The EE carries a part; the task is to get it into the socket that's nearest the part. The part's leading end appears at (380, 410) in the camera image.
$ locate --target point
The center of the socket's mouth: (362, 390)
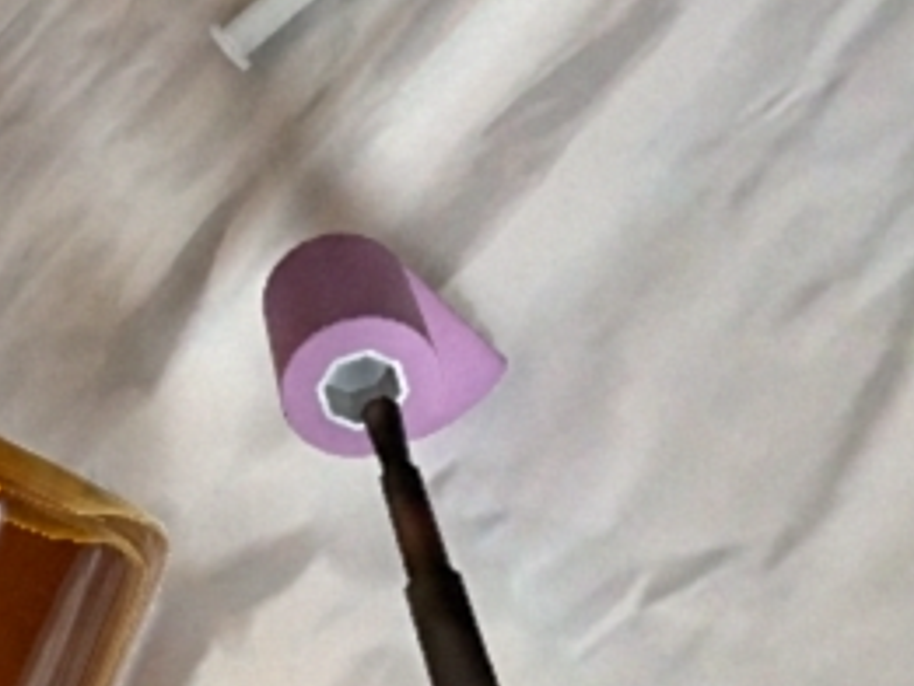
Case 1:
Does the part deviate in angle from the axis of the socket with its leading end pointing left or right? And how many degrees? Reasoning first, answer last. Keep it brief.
Leading end at (380, 410)
50 mm back along its center line: (439, 603)
If it were straight, that would be at (442, 605)
The difference has a component of 2.0 px left
At about 7.31 px/mm, that's 2.0 / 7.31 = 0.3 mm
Its back end leans asin(0.3 / 50) = 0° that way
Answer: 0°
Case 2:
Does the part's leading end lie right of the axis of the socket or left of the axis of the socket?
right
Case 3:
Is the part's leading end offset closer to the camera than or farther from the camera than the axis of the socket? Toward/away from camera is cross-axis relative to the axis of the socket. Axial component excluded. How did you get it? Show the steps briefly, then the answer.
Leading end at (380, 410), socket at (362, 390)
Gap along the axis ≈ 3.7 mm
Pushed straight in, it lands at (376, 398)
Its miss has a component of 11.8 px farther from the camera
Scale that way ≈ 5.08 px/mm
Offset = 11.8 / 5.08 = 2.3 mm
Answer: farther
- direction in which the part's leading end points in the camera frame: [-0.26, -0.47, 0.84]
